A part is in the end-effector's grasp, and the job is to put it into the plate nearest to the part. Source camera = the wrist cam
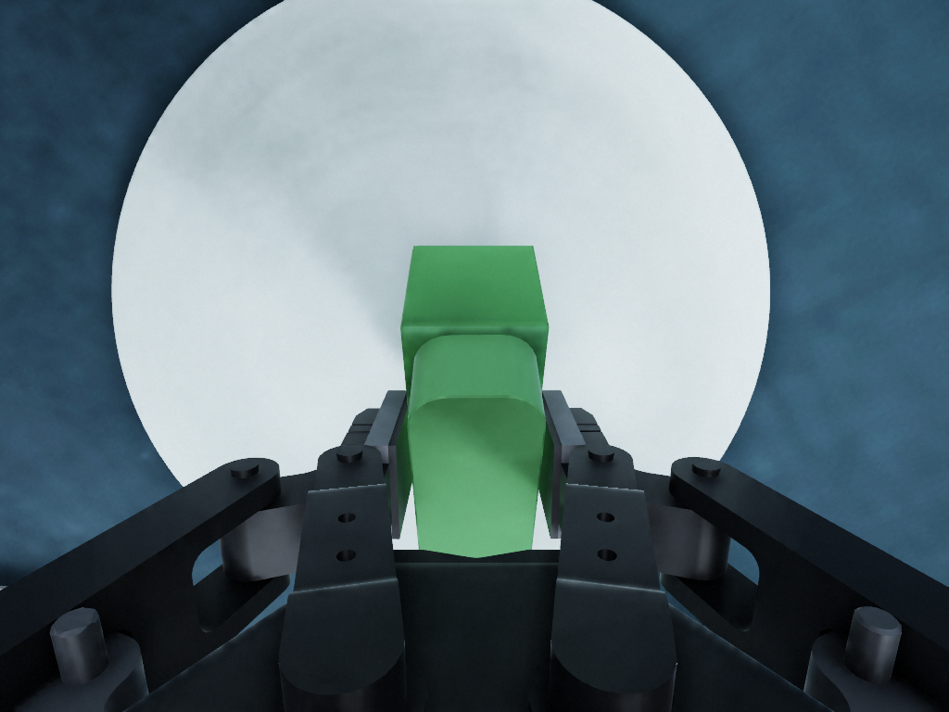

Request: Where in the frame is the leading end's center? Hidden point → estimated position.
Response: [472, 341]

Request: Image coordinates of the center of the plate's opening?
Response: [437, 338]

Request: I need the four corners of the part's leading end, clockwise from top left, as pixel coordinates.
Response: [410, 243], [535, 243], [521, 419], [423, 419]

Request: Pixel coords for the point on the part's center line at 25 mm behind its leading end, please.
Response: [474, 398]

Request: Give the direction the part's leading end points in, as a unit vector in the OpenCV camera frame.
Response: [-0.01, -0.62, 0.78]

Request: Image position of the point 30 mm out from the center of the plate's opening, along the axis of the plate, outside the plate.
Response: [429, 371]

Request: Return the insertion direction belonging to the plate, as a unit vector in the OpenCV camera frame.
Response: [0.01, -0.32, 0.95]

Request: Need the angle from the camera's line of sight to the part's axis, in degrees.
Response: 37

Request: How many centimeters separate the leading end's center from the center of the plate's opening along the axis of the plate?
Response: 1.27 cm

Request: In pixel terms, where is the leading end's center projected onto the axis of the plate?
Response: [434, 351]

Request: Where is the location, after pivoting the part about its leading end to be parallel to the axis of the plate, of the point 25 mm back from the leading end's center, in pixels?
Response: [471, 370]

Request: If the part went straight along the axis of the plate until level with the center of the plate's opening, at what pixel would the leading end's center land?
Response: [473, 329]

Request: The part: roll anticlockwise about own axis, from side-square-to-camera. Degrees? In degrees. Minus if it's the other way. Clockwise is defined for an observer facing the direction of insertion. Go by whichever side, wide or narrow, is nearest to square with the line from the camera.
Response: -1

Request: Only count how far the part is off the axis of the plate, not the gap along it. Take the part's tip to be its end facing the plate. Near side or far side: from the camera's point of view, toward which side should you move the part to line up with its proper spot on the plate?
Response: Far side

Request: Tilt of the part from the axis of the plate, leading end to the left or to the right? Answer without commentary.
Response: Left

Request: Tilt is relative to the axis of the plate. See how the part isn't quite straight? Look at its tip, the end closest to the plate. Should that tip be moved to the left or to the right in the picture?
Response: Right

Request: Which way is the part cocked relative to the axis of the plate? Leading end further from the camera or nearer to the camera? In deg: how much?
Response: 20 degrees nearer

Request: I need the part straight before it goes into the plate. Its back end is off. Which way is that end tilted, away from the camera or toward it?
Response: Away from the camera.

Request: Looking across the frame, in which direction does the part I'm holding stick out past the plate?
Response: To the right.

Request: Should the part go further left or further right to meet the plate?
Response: left
